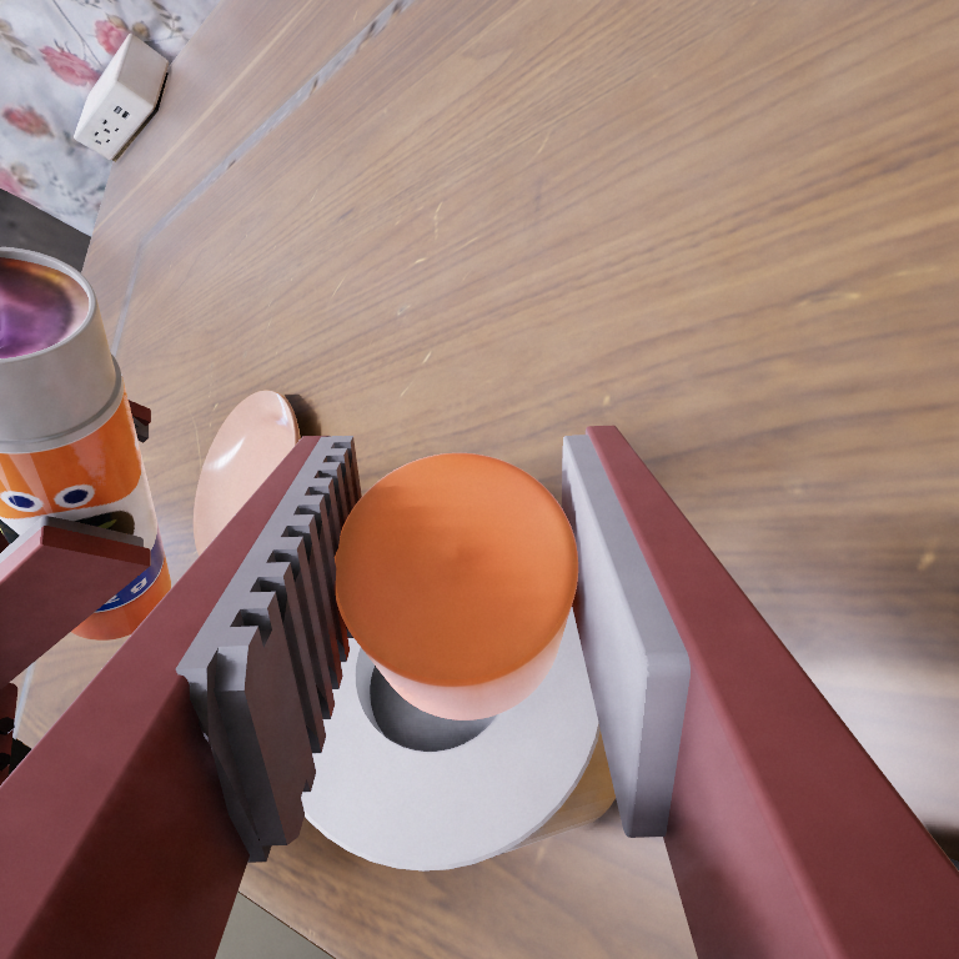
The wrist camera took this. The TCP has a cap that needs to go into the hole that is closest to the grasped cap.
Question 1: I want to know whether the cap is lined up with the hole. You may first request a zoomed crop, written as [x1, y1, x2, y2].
[280, 420, 750, 890]
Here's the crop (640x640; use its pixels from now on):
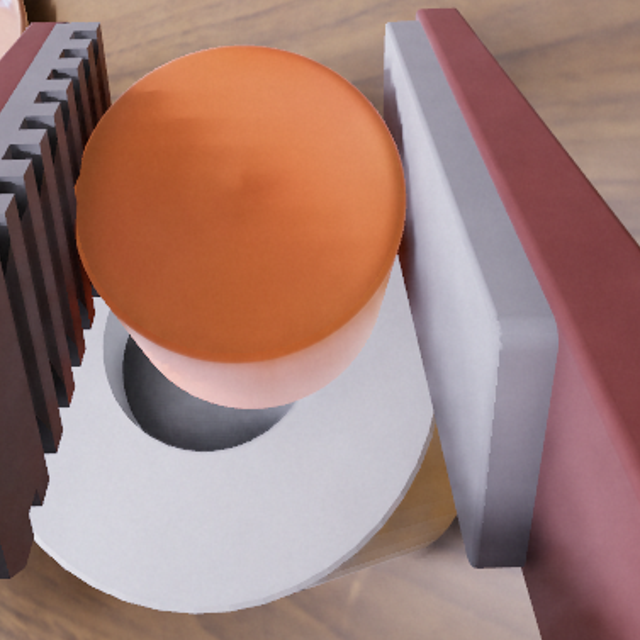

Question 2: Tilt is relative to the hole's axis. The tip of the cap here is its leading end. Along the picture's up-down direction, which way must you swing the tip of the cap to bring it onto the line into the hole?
Downward

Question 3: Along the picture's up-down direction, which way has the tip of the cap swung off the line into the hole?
Upward

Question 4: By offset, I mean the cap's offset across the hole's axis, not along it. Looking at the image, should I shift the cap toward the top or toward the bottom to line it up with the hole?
Shift it toward the top of the image.

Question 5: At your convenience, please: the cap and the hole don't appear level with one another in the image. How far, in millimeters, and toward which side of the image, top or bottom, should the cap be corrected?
Toward the top, 3 mm

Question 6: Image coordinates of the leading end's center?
(253, 270)

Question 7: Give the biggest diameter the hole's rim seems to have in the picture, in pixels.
221

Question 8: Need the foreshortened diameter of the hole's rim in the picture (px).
208

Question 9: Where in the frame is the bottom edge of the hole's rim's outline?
(204, 451)

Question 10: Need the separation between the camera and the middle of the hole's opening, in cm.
12.7 cm

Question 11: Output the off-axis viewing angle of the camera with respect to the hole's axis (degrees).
16

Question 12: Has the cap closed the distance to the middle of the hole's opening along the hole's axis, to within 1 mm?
No

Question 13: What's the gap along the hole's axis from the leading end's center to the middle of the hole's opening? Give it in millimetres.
39 mm

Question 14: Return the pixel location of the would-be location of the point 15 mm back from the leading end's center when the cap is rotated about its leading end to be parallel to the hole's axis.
(243, 215)

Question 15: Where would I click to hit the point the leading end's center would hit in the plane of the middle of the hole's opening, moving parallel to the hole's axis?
(269, 358)
